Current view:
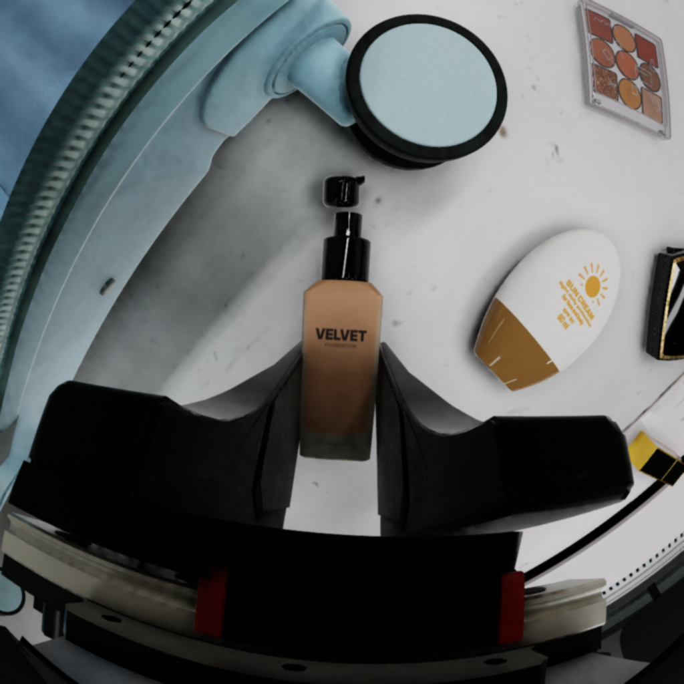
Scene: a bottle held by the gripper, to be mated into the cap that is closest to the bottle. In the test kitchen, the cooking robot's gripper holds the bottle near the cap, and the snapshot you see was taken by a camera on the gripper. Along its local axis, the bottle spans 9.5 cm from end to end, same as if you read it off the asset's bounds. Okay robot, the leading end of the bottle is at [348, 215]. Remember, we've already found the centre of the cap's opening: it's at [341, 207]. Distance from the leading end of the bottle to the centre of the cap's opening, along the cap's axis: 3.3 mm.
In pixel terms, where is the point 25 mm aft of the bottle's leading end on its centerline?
[345, 277]

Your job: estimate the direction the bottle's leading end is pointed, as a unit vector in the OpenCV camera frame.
[0.05, -0.99, -0.10]

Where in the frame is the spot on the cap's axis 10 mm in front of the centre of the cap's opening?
[340, 230]

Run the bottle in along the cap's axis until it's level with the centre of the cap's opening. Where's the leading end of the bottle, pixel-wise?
[348, 207]

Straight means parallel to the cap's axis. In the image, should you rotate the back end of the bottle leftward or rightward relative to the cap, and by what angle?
Rightward, 2°

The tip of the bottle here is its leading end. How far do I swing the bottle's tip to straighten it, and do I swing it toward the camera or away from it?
16°, toward the camera
